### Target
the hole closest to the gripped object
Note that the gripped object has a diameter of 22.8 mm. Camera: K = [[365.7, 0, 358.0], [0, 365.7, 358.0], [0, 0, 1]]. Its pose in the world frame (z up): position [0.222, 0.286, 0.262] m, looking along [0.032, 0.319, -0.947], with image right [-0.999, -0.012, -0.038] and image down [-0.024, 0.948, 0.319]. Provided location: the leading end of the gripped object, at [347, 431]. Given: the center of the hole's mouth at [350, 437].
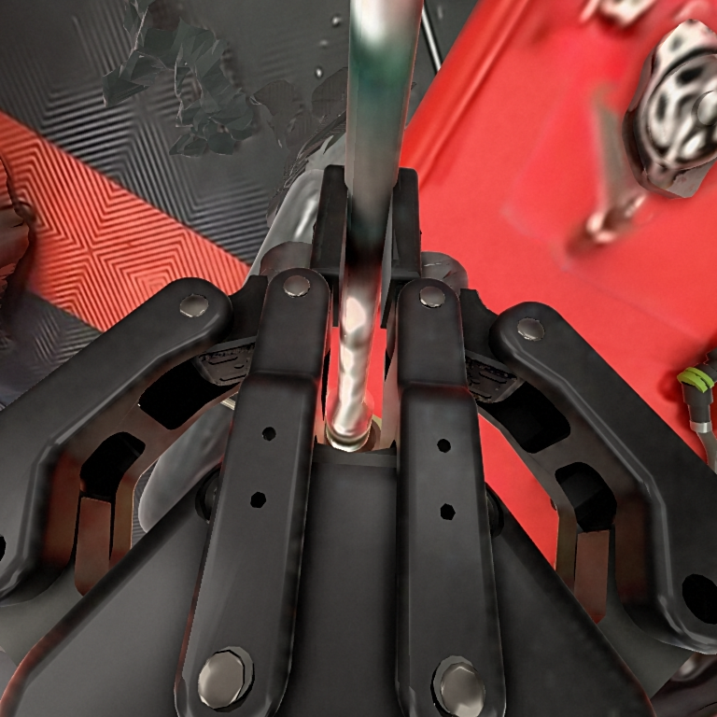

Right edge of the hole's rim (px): [376, 435]
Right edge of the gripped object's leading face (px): [368, 431]
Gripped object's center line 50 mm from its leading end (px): [352, 378]
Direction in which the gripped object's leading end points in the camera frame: [-0.06, 0.61, 0.79]
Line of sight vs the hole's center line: 34 deg
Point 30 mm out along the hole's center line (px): [349, 401]
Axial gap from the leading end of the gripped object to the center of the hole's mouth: 4.2 mm
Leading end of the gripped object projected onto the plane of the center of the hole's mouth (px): [347, 436]
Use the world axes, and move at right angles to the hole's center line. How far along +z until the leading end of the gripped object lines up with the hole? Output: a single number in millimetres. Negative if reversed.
0.5
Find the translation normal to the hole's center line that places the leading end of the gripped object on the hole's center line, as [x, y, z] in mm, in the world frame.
[-1.6, 0.2, 0.5]
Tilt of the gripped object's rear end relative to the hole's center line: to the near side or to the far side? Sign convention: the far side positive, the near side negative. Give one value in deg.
-8
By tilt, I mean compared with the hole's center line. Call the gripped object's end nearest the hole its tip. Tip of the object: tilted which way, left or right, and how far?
4° to the left
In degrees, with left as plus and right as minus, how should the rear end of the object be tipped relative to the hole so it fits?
+4°
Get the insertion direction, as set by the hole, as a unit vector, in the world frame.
[0.00, 0.91, -0.42]
